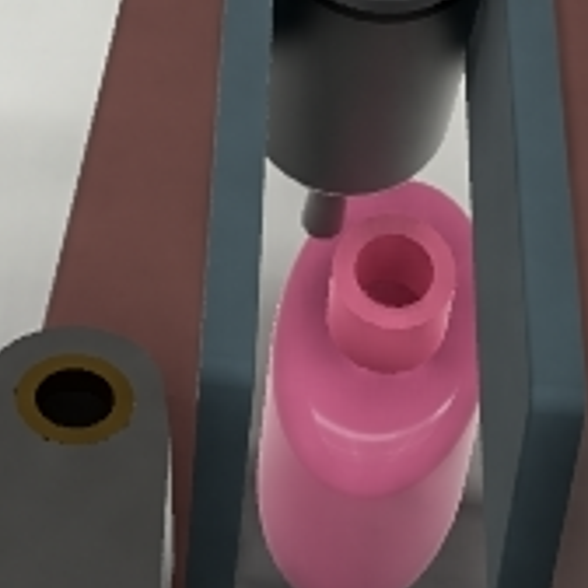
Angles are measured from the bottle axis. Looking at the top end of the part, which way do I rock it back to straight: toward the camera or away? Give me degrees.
Away from the camera, 7°
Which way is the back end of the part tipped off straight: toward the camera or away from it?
The back end is tipped toward the camera.
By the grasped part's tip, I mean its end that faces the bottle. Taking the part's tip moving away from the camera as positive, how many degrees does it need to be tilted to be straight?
-7°
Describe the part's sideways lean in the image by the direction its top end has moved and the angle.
Right, 2°
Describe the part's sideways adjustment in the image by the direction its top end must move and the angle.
Left, 2°
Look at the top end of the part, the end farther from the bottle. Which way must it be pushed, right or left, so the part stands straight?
Left
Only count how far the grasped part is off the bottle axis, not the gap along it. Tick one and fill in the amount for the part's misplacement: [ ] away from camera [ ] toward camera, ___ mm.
Away from camera, 4 mm
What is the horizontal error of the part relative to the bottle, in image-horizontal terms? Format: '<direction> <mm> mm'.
left 7 mm
